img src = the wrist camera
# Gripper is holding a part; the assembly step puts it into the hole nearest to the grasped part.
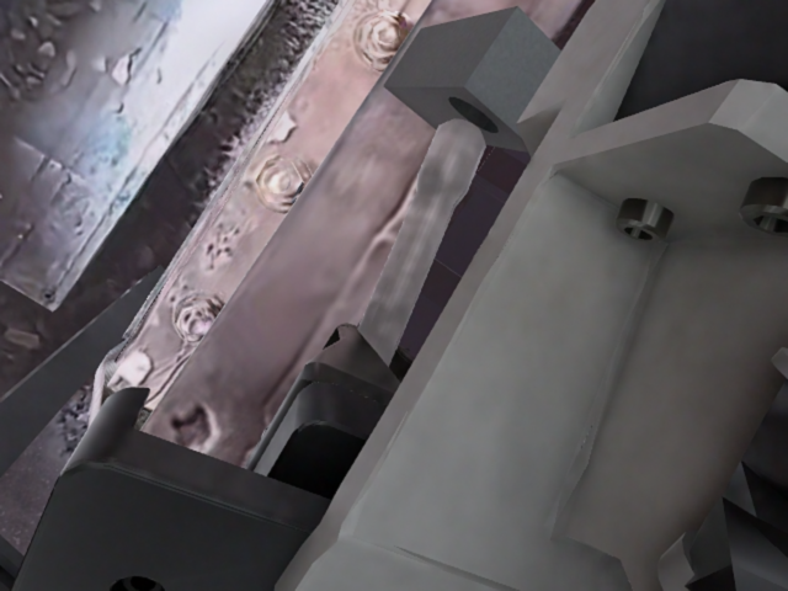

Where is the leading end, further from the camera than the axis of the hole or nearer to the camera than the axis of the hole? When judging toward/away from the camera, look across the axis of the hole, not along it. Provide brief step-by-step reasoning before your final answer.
Leading end at (465, 128), hole at (473, 115)
Gap along the axis ≈ 5.4 mm
Pushed straight in, it lands at (475, 112)
Its miss has a component of 3.5 px nearer to the camera
Scale that way ≈ 0.85 px/mm
Offset = 3.5 / 0.85 = 4.1 mm
Final answer: nearer

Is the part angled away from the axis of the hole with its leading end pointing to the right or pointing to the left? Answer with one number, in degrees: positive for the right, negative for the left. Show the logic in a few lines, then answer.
Leading end at (465, 128)
50 mm back along its center line: (399, 286)
If it were straight, that would be at (368, 272)
The difference has a component of 32.2 px to the right
At about 3.51 px/mm, that's 32.2 / 3.51 = 9.2 mm
Its back end leans asin(9.2 / 50) = 11° that way, so its leading end points to the left
Final answer: -11

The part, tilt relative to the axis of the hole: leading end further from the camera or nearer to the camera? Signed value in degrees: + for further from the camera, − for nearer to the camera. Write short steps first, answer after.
If it were straight, the part would be seen about 78° from end-on
It's seen about 65° from end-on
Its back end leans 78 - 65 = 13° nearer to the camera, so its leading end points further from the camera
Final answer: 13

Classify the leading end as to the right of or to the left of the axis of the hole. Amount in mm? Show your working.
Leading end at (465, 128), hole at (473, 115)
Gap along the axis ≈ 5.4 mm
Pushed straight in, it lands at (475, 112)
Its miss has a component of 0.7 px to the right
Scale that way ≈ 3.45 px/mm
Offset = 0.7 / 3.45 = 0.2 mm
Final answer: right, 0.2 mm

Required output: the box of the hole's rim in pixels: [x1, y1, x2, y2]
[448, 96, 498, 133]

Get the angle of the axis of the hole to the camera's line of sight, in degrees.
77 degrees

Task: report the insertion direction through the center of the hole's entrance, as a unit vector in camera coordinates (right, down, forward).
[0.56, -0.82, -0.07]

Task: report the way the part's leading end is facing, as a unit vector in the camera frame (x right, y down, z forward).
[0.38, -0.91, 0.15]

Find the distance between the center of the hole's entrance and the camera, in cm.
18.8 cm

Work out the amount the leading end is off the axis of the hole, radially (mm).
4.2 mm
